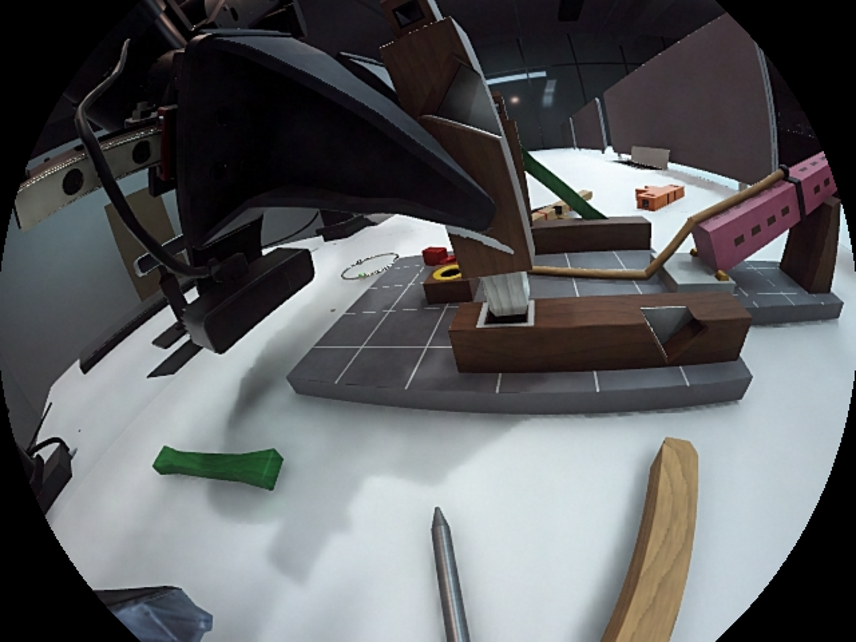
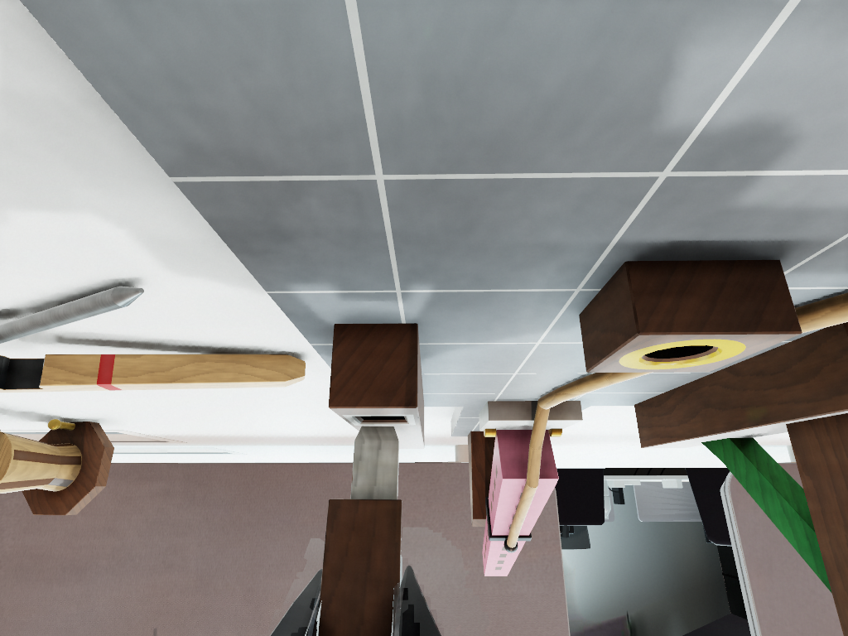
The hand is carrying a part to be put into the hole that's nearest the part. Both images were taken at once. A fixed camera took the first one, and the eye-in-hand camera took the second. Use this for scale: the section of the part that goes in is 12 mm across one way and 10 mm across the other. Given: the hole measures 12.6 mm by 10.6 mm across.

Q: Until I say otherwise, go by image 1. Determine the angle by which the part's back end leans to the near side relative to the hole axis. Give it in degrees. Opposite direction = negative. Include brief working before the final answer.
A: If it were straight, the part would be seen about 60° from end-on
It's seen about 60° from end-on
Its back end leans 60 - 60 = 0°
Final answer: 0
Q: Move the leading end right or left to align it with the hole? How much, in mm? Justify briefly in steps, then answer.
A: Leading end at [512, 308], hole at [506, 313]
Gap along the axis ≈ 2.1 mm
Pushed straight in, it lands at [512, 314]
Its miss has a component of 5.8 px right
Scale that way ≈ 3.06 px/mm
Offset = 5.8 / 3.06 = 1.9 mm
Final answer: 1.9 mm left
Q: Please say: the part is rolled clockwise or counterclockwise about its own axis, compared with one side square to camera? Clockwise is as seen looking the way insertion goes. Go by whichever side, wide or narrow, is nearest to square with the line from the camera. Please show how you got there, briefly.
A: Across its leading end, its midline runs from [496, 310] to [528, 307]
Square to the camera, that would run from [496, 312] to [528, 305]
So it's rolled about 14° clockwise
Final answer: clockwise
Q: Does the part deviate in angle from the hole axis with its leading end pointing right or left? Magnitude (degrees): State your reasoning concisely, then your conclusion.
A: Leading end at [512, 308]
50 mm back along its center line: [467, 148]
If it were straight, that would be at [484, 145]
The difference has a component of 17.3 px left
At about 3.77 px/mm, that's 17.3 / 3.77 = 4.6 mm
Its back end leans asin(4.6 / 50) = 5° that way, so its leading end points right
Final answer: 5 degrees right
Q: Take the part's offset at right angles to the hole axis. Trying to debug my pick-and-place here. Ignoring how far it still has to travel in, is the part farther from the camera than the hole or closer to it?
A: Closer
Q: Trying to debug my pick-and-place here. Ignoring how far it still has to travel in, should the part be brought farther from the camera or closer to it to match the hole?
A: Farther
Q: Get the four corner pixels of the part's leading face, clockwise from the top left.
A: [498, 303], [529, 300], [527, 314], [494, 317]
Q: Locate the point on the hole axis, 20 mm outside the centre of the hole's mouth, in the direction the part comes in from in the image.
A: [498, 255]
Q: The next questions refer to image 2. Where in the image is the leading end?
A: [378, 430]
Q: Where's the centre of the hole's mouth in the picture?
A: [381, 420]
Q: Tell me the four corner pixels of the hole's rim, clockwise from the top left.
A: [353, 416], [404, 416], [407, 423], [361, 424]
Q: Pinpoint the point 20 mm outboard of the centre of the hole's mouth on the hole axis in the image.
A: [379, 511]
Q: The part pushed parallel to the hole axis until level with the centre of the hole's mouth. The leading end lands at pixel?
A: [379, 421]
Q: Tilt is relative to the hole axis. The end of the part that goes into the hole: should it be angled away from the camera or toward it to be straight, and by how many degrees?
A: Toward the camera, 5°
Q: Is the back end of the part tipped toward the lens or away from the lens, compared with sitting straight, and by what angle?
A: Toward the lens, 5°
